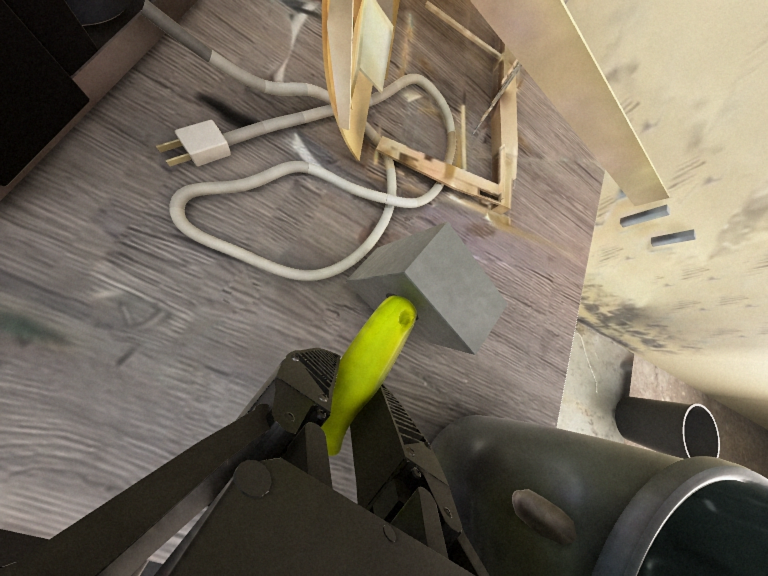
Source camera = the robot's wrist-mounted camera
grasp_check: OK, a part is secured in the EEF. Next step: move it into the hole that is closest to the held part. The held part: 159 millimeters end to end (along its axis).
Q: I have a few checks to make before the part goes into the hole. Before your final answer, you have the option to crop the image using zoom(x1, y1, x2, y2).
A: zoom(270, 240, 480, 450)
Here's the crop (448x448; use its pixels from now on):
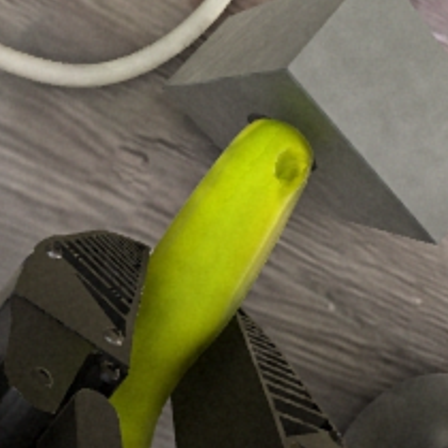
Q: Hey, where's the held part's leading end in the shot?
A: (290, 129)
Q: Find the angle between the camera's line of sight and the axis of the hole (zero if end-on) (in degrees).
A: 71
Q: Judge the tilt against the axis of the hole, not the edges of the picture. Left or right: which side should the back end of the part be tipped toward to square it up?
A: Left
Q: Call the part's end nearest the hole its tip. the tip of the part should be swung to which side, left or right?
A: right
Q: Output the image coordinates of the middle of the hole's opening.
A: (281, 143)
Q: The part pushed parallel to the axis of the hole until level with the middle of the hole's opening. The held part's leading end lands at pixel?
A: (291, 128)
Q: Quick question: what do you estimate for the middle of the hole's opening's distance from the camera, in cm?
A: 17.4 cm
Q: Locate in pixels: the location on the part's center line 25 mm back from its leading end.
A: (242, 203)
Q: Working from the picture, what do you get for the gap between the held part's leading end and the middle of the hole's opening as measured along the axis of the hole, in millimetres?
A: 0.7
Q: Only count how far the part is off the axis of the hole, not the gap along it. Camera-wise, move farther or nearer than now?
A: Farther
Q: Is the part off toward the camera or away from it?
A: toward
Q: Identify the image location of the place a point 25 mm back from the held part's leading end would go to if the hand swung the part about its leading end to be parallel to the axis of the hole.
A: (235, 197)
